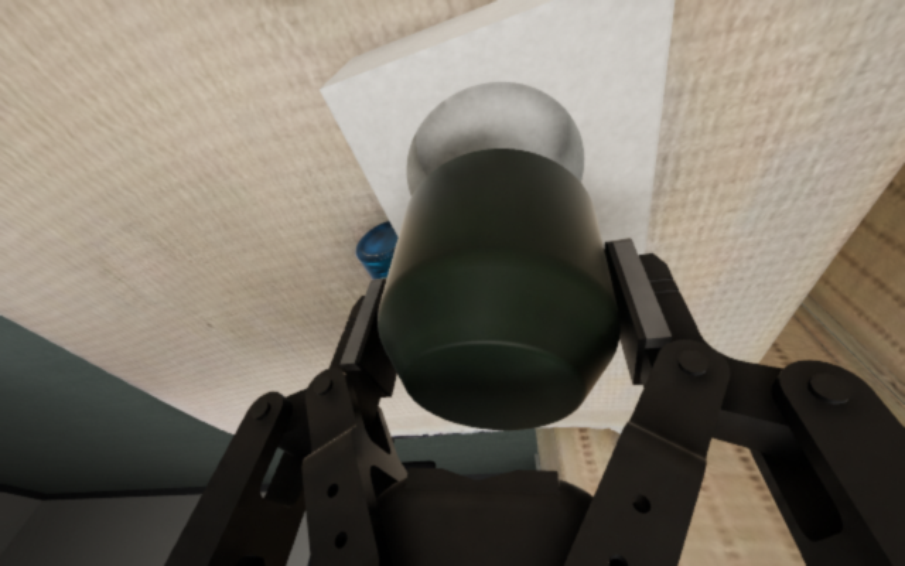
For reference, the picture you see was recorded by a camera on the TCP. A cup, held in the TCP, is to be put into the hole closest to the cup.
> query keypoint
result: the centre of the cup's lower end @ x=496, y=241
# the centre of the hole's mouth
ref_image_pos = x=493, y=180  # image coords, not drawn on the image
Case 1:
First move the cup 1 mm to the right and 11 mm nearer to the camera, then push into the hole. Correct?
No. Swing the cup's tail end 4 degrees to the right, pivoting on its leading end. Then make that move, and push it straight in.
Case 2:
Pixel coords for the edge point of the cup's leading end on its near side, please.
x=488, y=149
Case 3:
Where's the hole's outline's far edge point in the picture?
x=498, y=247
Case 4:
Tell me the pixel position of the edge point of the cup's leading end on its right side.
x=596, y=235
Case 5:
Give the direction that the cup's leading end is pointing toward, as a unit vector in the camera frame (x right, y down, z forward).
[0.11, -0.70, 0.70]
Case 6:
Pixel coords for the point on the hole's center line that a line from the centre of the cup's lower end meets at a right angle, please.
x=496, y=219
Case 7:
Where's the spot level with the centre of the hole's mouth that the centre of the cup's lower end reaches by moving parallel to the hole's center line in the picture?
x=493, y=201
